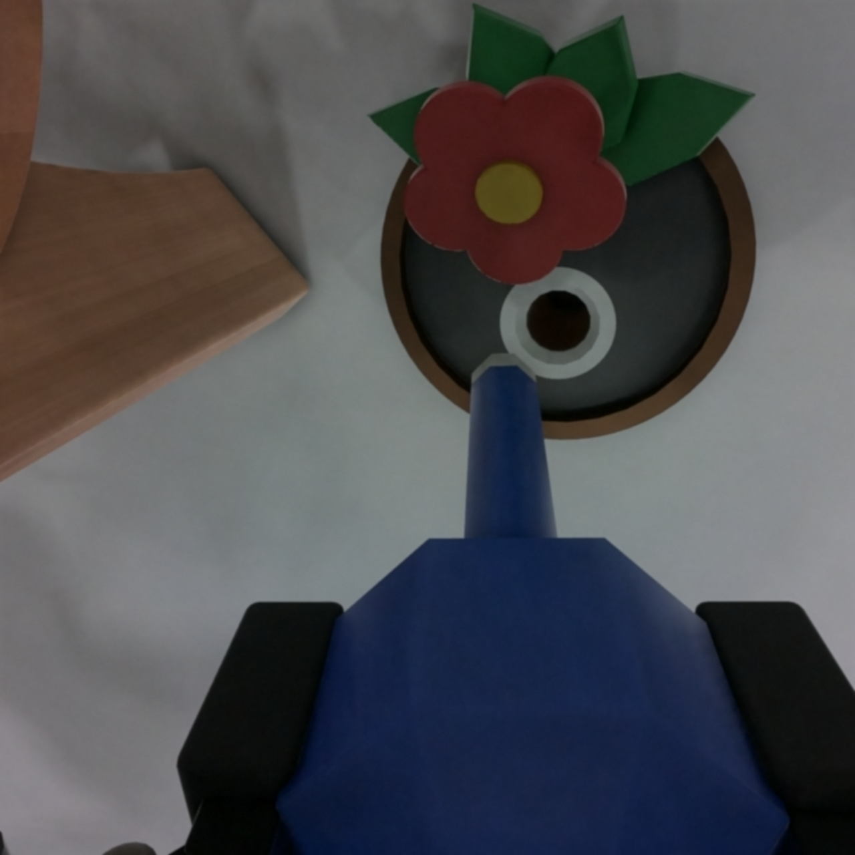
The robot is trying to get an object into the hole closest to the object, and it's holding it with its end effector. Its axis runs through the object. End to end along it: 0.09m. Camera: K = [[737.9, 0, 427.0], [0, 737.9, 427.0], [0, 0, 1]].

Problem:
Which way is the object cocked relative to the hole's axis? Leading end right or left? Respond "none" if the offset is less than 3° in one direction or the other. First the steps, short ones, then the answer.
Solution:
Leading end at [503, 377]
50 mm back along its center line: [511, 570]
If it were straight, that would be at [426, 531]
The difference has a component of 93.7 px right
At about 9.6 px/mm, that's 93.7 / 9.6 = 9.8 mm
Its rear end leans asin(9.8 / 50) = 11° that way, so its leading end points left
So: left
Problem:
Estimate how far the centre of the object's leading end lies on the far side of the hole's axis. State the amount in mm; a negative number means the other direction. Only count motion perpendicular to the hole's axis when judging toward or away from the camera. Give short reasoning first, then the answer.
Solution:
Leading end at [503, 377], hole at [556, 324]
Gap along the axis ≈ 25.3 mm
Pushed straight in, it lands at [523, 335]
Its miss has a component of 22.2 px away from the camera
Scale that way ≈ 5.03 px/mm
Offset = 22.2 / 5.03 = 4.4 mm
So: 4.4
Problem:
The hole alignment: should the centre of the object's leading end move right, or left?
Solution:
right
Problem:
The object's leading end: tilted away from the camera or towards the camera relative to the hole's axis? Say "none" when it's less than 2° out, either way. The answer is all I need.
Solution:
none
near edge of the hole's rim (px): [572, 288]
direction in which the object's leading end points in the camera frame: [0.07, -0.47, 0.88]
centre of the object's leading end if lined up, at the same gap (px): [541, 365]
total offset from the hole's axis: 6.7 mm
